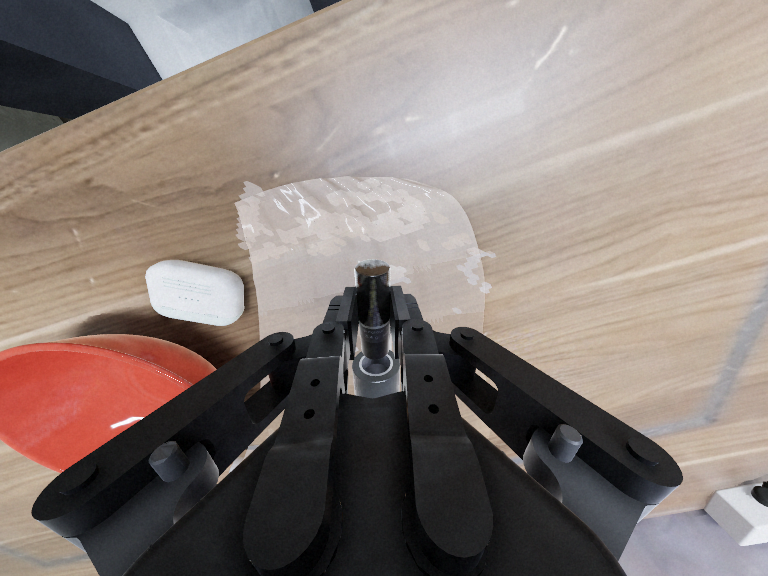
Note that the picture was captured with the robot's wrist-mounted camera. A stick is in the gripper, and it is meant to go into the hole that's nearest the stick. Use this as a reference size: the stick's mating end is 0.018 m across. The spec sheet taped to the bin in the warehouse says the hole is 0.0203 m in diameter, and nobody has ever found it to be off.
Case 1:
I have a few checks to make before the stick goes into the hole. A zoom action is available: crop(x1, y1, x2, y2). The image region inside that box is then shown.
crop(270, 220, 480, 430)
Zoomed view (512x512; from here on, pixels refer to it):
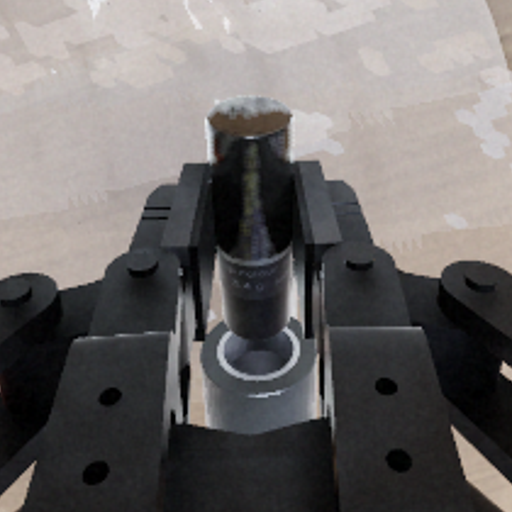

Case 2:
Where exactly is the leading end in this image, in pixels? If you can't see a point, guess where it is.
(257, 315)

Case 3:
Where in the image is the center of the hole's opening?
(258, 348)

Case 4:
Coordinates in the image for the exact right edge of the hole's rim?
(293, 346)

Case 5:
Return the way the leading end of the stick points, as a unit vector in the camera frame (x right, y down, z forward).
[0.00, 0.82, 0.57]

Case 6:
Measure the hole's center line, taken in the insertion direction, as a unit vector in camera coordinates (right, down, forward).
[0.01, 0.90, 0.43]

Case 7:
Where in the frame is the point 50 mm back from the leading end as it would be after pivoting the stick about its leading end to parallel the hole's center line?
(250, 144)

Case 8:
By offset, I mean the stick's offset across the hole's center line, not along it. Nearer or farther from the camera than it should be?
nearer

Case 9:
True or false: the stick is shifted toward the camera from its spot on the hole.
True

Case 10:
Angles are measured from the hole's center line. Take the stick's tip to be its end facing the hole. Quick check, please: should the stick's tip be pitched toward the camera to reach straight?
Yes
